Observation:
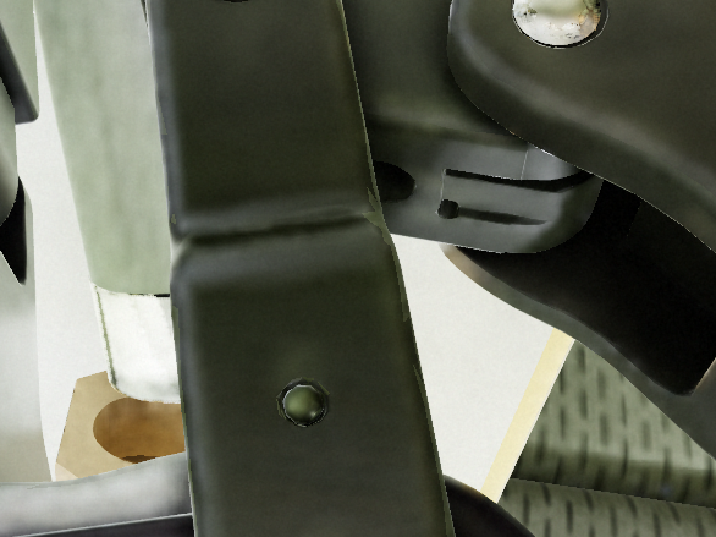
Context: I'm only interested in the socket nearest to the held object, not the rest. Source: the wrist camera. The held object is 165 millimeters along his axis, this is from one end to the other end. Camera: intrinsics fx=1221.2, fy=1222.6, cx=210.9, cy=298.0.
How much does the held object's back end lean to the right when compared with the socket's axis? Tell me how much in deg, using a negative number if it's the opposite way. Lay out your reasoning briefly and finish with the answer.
Leading end at (174, 383)
30 mm back along its center line: (137, 171)
If it were straight, that would be at (182, 211)
The difference has a component of 48.1 px to the left
At about 9.32 px/mm, that's 48.1 / 9.32 = 5.2 mm
Its back end leans asin(5.2 / 30) = 10° that way, so its leading end points to the right
=> -10
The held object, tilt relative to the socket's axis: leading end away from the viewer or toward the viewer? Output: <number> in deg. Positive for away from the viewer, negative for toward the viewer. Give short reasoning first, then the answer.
If it were straight, the held object would be seen about 37° from end-on
It's seen about 52° from end-on
Its back end leans 52 - 37 = 15° away from the viewer, so its leading end points toward the viewer
=> -15
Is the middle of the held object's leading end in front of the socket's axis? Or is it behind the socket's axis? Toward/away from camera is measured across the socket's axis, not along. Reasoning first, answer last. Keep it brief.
Leading end at (174, 383), socket at (155, 431)
Gap along the axis ≈ 15.4 mm
Pushed straight in, it lands at (170, 453)
Its miss has a component of 21.1 px toward the viewer
Scale that way ≈ 6.21 px/mm
Offset = 21.1 / 6.21 = 3.4 mm
=> in front
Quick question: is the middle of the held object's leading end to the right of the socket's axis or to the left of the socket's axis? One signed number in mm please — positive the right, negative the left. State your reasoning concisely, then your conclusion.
Leading end at (174, 383), socket at (155, 431)
Gap along the axis ≈ 15.4 mm
Pushed straight in, it lands at (170, 453)
Its miss has a component of 15.7 px to the right
Scale that way ≈ 7.47 px/mm
Offset = 15.7 / 7.47 = 2.1 mm
=> 2.1
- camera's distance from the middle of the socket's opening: 16.6 cm
